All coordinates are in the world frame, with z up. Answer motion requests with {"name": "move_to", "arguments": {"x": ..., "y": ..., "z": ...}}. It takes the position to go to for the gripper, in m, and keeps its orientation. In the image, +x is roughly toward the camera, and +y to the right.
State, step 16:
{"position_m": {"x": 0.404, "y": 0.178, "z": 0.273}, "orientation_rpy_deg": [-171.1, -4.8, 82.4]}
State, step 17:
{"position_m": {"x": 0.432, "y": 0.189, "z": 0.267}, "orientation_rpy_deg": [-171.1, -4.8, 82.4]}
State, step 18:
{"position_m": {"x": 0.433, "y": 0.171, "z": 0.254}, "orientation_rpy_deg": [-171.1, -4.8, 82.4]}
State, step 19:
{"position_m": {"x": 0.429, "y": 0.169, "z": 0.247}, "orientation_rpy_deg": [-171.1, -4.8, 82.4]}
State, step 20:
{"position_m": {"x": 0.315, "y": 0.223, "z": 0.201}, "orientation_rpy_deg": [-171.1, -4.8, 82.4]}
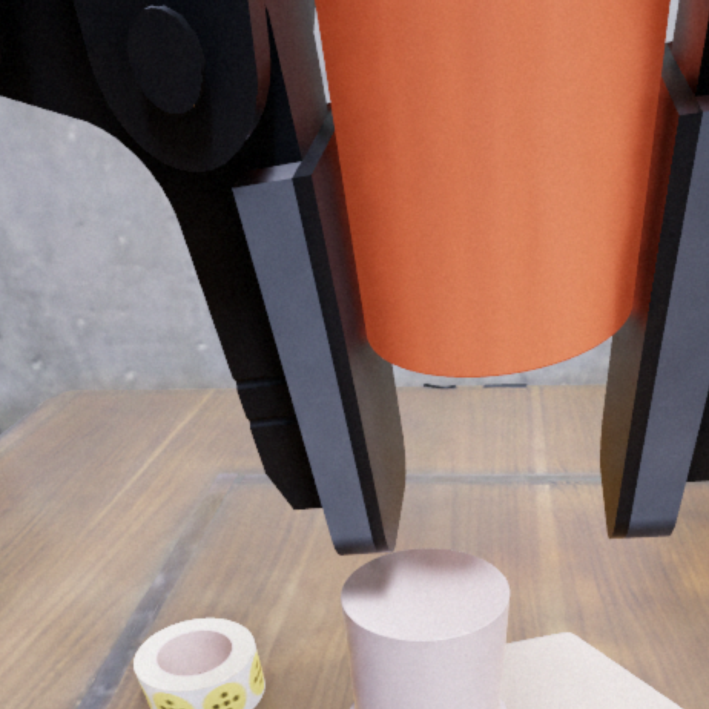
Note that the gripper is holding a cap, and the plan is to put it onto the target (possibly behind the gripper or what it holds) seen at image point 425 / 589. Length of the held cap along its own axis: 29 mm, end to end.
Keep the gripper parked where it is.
{"name": "move_to", "arguments": {"x": 0.315, "y": 0.223, "z": 0.201}}

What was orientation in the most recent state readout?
[-171.1, -4.8, 82.4]

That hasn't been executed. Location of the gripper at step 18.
{"x": 0.433, "y": 0.171, "z": 0.254}
